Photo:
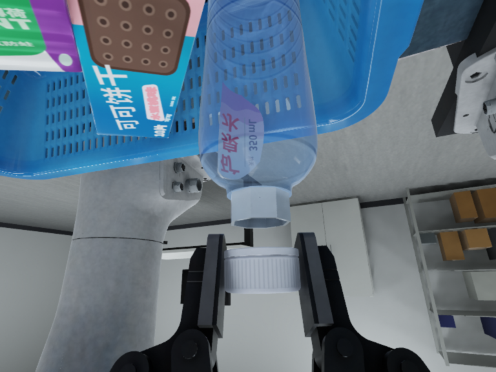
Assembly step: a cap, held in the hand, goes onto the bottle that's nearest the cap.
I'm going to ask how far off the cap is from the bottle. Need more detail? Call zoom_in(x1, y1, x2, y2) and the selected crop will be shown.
zoom_in(200, 190, 330, 320)
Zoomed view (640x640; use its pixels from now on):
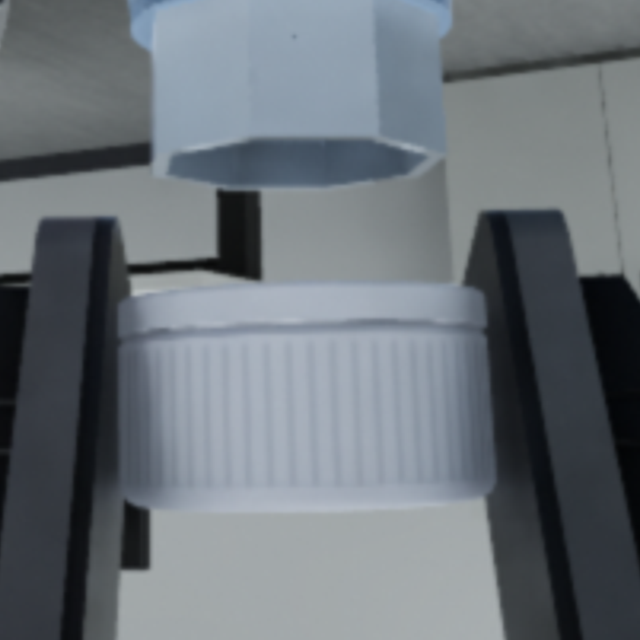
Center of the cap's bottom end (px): (299, 299)
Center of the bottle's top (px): (295, 165)
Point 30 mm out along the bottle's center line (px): (307, 523)
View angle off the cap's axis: 85°
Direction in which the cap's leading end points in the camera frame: [-0.02, -0.95, 0.32]
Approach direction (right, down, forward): [-0.02, -0.95, 0.32]
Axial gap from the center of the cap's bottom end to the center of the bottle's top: 11.4 mm
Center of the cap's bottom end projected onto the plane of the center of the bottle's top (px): (295, 173)
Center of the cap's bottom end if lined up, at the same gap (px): (299, 295)
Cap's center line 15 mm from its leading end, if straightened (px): (305, 475)
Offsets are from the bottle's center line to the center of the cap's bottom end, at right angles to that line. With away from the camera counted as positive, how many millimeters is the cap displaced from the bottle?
4.0 mm
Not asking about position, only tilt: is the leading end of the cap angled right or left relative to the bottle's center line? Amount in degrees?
0°
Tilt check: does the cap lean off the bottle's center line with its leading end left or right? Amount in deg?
0°
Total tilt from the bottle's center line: 0°
